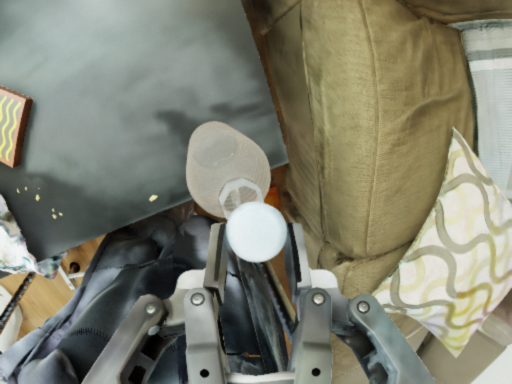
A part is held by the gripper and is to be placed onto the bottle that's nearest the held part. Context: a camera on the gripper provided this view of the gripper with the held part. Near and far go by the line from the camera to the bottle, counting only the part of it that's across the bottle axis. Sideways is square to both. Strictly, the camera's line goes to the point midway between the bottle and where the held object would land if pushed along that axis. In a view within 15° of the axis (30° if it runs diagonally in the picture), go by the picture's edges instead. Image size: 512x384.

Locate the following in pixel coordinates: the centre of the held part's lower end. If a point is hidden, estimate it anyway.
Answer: [253, 229]

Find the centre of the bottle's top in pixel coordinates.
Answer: [243, 204]

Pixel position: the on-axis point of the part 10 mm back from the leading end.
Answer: [258, 233]

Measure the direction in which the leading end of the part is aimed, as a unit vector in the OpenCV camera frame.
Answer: [-0.22, -0.03, 0.97]

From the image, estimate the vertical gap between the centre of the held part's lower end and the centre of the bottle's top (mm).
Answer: 9 mm

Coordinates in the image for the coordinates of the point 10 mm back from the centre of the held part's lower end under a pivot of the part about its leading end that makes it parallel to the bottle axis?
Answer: [258, 239]

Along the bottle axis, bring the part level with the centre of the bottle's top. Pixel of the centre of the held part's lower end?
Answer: [250, 222]

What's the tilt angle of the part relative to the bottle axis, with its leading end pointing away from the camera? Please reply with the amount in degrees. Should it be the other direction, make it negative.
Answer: 18

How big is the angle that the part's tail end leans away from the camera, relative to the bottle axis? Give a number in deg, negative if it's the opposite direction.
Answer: -18

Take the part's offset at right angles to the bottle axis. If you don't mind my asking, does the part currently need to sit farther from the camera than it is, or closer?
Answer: closer

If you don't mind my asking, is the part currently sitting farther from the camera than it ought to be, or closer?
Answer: farther
